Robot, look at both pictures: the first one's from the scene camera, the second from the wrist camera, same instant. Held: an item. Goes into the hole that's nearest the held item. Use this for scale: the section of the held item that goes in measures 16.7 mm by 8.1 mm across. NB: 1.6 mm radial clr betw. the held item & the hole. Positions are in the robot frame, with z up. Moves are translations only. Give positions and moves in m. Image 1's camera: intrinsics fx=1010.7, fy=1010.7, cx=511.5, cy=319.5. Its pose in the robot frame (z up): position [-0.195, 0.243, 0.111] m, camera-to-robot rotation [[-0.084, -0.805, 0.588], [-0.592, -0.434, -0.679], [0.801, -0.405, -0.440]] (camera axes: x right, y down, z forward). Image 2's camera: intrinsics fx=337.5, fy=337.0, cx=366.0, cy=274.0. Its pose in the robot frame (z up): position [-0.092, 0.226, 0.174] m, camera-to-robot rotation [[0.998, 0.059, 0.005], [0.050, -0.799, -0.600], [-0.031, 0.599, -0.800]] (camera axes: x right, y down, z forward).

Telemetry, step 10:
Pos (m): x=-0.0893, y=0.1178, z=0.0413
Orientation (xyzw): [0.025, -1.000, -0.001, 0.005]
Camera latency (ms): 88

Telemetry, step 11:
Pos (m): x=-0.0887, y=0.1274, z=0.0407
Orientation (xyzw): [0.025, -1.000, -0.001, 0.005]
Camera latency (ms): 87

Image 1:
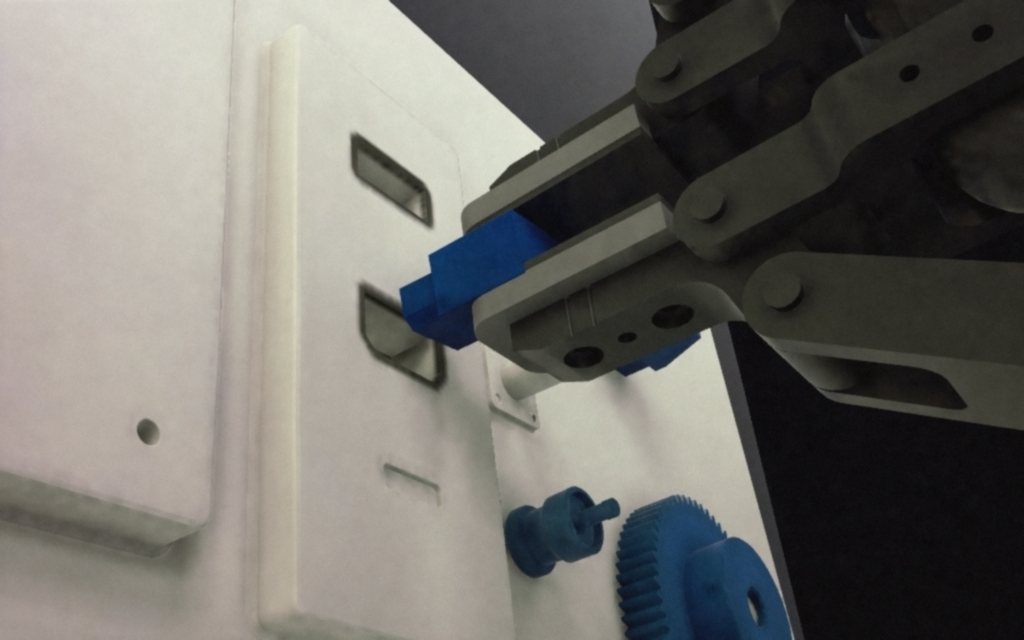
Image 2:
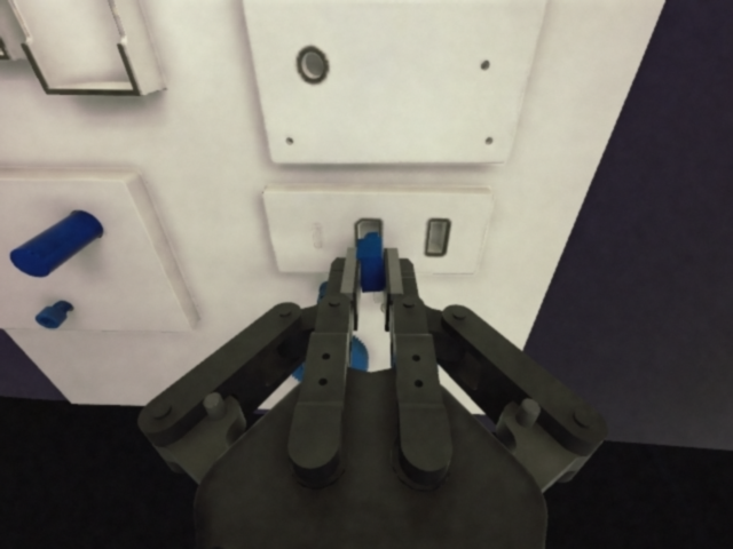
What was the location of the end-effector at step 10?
x=-0.0893, y=0.1178, z=0.0413

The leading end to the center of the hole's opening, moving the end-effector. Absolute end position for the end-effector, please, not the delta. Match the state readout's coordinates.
x=-0.0912, y=0.1294, z=0.0359
